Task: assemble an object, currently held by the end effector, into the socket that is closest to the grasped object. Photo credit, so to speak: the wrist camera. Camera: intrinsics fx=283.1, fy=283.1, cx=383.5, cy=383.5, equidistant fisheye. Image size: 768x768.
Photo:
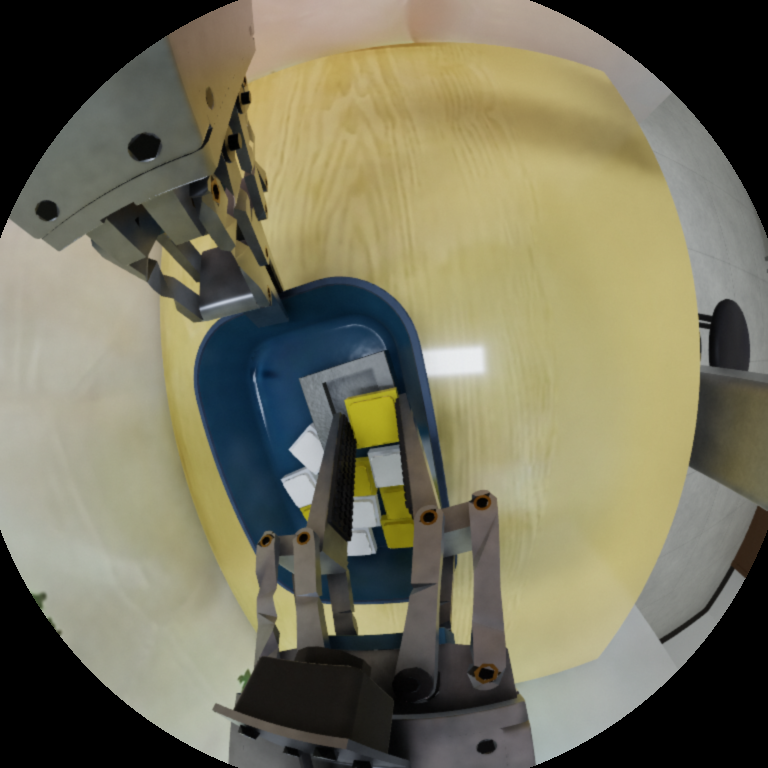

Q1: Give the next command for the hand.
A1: Turn the object 4.6° counterclockwise, as seen from its tail end. Shift the object 17.4 mm left and 6.5 mm toward the top of the picture. Then guide it straight in.
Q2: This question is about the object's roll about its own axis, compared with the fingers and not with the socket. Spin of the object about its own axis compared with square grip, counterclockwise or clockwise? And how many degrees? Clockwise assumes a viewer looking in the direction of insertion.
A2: 5.1° clockwise
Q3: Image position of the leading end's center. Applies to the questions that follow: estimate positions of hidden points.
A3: (377, 416)
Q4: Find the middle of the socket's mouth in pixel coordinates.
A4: (354, 401)
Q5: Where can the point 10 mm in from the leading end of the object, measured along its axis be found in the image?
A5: (375, 420)
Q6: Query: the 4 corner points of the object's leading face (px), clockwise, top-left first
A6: (347, 397), (396, 387), (407, 435), (359, 443)
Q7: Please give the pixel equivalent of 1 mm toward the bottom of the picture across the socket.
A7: 1.5
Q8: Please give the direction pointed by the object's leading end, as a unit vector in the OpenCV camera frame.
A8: [0.10, -0.14, 0.99]
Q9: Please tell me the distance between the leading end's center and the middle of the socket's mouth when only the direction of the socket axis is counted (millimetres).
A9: 13.9
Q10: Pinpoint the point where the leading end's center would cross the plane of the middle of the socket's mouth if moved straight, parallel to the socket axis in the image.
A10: (380, 411)
